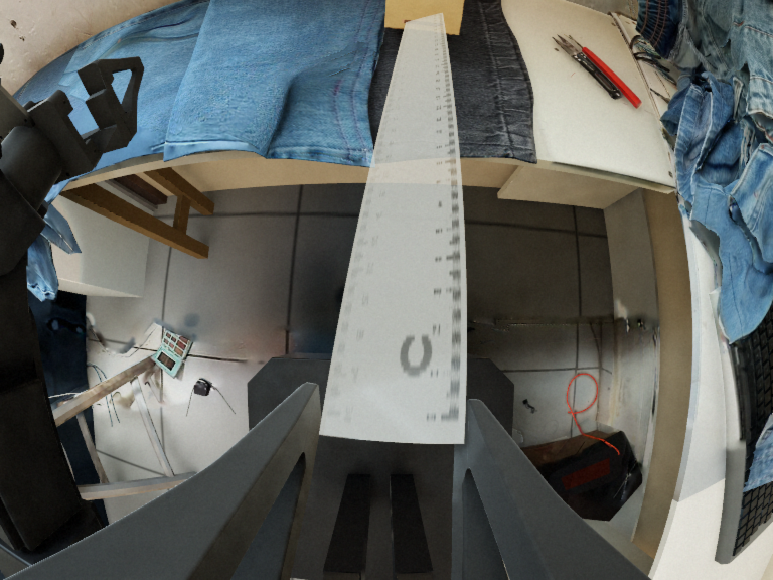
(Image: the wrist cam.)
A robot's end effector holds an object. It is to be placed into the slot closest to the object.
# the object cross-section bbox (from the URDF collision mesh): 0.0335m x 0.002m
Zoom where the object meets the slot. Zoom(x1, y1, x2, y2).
zoom(360, 0, 470, 110)
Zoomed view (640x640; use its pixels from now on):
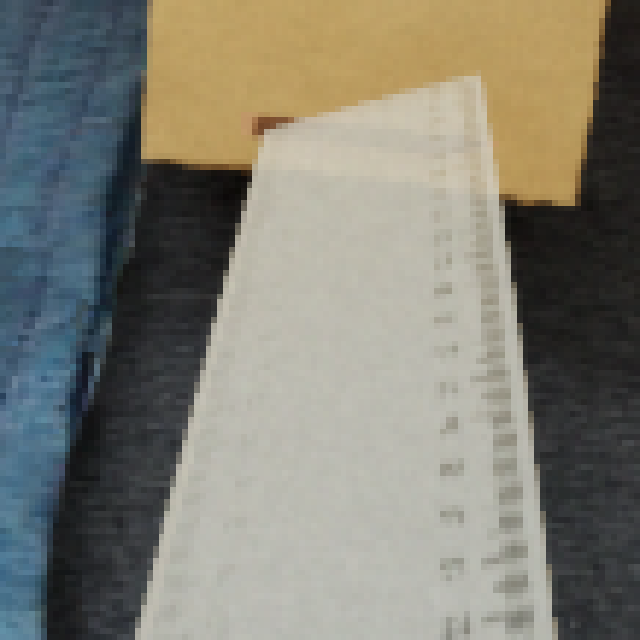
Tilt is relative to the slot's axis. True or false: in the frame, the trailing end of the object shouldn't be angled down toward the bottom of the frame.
True
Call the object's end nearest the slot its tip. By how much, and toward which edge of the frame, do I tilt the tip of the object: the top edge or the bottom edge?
5° toward the bottom edge
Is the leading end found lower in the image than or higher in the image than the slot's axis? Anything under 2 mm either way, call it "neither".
Higher
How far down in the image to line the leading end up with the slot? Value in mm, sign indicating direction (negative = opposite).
6.1
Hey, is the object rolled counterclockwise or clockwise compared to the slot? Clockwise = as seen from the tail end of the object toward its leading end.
Counterclockwise
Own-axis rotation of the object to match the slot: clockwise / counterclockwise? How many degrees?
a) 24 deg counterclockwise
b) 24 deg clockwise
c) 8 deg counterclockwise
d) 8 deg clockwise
b
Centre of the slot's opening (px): (369, 137)
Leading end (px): (373, 106)
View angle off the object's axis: 13 deg
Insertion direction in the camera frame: [0.07, -0.81, 0.59]
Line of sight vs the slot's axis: 9 deg
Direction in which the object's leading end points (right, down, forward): [0.10, -0.86, 0.51]
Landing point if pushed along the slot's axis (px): (372, 101)
